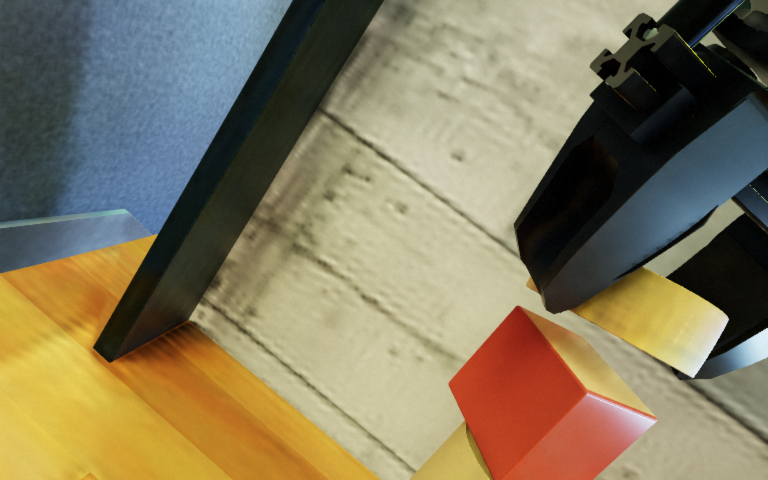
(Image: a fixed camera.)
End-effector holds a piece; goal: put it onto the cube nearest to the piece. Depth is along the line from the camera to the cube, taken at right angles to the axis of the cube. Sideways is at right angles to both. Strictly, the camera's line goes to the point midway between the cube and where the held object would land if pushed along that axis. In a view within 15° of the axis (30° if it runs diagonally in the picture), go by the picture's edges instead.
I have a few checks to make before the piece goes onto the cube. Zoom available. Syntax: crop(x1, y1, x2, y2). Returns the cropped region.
crop(440, 170, 710, 440)
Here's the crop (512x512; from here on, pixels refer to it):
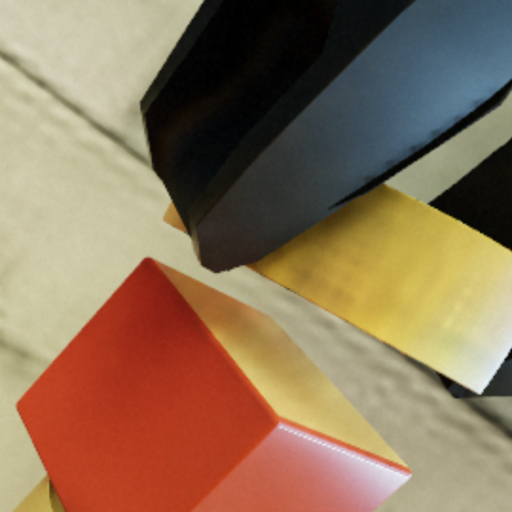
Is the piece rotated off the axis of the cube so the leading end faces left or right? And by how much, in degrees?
Right, 13°
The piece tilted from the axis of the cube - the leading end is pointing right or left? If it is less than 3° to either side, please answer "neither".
Right
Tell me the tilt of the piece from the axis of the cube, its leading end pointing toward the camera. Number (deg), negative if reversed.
9
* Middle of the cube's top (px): (274, 358)
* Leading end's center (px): (306, 299)
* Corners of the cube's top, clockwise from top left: (144, 251), (271, 314), (418, 476), (279, 419)
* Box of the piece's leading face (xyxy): [161, 220, 479, 394]
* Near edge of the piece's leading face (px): (298, 295)
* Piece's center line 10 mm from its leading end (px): (346, 232)
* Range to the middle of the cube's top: 12.4 cm
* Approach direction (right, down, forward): [-0.56, 0.77, 0.30]
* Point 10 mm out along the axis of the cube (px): (329, 303)
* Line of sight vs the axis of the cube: 77°
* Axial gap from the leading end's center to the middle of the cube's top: 8.3 mm
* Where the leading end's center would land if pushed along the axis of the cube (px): (262, 344)
